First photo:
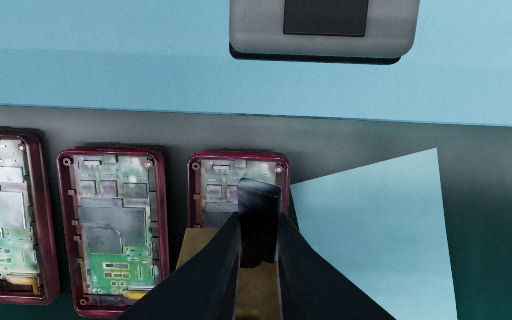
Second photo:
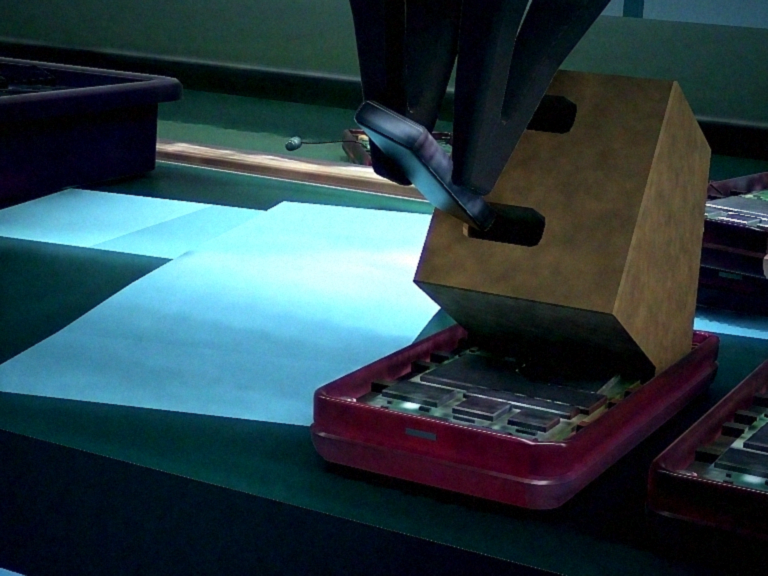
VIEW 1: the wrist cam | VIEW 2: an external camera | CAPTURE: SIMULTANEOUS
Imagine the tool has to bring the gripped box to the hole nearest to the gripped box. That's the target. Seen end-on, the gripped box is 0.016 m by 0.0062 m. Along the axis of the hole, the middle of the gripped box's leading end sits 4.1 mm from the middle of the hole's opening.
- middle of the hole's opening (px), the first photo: (241, 258)
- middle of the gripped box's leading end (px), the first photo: (259, 255)
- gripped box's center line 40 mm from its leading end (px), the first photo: (259, 196)
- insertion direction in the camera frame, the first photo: [-0.01, 0.75, 0.66]
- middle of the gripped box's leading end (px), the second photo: (464, 209)
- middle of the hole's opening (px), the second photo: (504, 223)
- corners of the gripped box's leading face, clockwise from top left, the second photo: (443, 184), (500, 214), (487, 235), (429, 204)
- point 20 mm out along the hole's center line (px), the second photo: (473, 187)
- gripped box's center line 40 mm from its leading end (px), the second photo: (398, 134)
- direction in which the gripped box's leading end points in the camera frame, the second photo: [0.37, 0.32, 0.87]
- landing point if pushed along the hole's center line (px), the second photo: (471, 216)
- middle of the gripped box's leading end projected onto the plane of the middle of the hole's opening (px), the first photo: (258, 260)
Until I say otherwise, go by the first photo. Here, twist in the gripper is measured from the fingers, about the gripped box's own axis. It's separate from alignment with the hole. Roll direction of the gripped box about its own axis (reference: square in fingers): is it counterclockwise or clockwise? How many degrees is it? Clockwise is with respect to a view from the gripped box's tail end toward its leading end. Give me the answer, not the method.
clockwise, 19°
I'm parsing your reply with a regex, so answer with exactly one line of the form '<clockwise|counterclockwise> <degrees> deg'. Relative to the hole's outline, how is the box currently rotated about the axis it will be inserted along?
clockwise 18 deg
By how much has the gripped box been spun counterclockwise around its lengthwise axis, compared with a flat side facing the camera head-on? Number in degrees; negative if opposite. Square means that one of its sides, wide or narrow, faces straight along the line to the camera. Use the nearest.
-19
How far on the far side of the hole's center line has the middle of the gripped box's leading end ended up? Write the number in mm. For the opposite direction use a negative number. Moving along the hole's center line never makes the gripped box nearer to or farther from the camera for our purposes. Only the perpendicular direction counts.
-0.8
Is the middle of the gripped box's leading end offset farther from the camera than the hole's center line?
no
